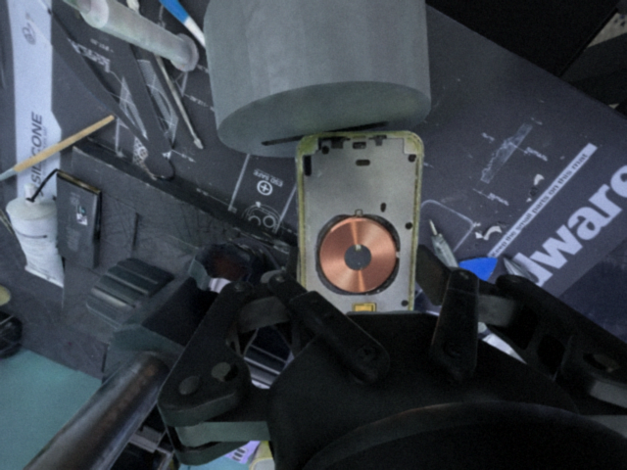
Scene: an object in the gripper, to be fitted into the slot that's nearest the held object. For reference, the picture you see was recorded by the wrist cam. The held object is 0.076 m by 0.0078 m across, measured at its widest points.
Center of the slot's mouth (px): (322, 134)
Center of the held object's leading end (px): (359, 131)
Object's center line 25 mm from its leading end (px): (358, 175)
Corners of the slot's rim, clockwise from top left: (259, 142), (389, 120), (387, 125), (264, 146)
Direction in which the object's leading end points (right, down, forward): [-0.02, -0.98, -0.20]
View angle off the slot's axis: 74 degrees
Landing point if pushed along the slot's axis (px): (359, 127)
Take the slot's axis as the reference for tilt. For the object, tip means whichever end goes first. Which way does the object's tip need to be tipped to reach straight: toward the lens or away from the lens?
Away from the lens, by 5°.
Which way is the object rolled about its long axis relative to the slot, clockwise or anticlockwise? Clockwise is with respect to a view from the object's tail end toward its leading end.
Clockwise
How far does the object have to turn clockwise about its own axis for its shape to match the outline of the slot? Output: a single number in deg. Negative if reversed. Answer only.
-9
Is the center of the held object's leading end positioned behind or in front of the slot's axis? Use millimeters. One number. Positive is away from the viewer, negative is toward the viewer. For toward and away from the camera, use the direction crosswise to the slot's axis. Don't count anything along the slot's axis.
-2.8
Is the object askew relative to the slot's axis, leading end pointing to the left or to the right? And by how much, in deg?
6 degrees right
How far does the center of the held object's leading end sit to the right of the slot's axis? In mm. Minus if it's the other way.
22.0
